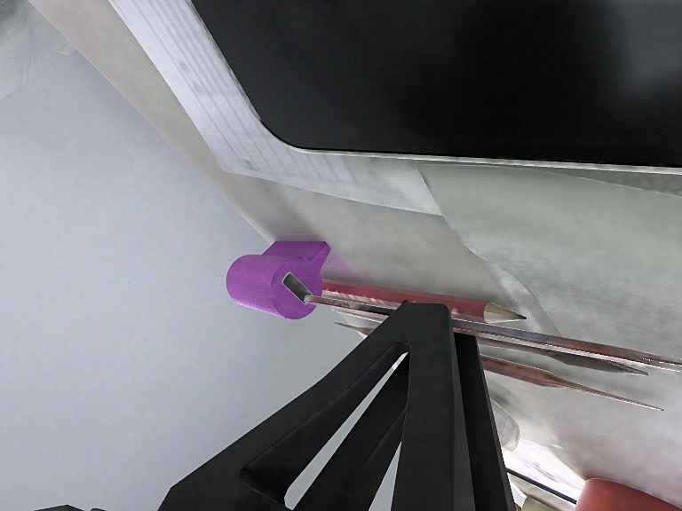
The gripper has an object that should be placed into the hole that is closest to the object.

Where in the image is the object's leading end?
[307, 299]
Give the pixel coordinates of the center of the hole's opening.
[297, 288]
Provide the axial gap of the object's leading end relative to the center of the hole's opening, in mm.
2.4 mm
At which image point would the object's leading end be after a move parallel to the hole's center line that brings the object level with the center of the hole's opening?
[304, 299]
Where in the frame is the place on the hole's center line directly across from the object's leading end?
[300, 289]
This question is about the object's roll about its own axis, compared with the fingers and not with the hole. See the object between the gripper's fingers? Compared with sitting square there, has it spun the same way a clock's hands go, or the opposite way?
It has spun the opposite way to a clock's hands, by 24°.
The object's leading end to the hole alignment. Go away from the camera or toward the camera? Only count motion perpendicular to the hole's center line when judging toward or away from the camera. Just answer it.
toward
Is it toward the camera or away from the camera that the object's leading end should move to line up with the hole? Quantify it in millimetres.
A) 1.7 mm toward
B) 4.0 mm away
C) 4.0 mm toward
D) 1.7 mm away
C
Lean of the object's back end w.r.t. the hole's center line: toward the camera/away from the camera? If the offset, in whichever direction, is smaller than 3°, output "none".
away
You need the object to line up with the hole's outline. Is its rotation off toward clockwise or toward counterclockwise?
It's off toward counterclockwise.
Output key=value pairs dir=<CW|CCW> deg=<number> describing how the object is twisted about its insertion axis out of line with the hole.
dir=CCW deg=22
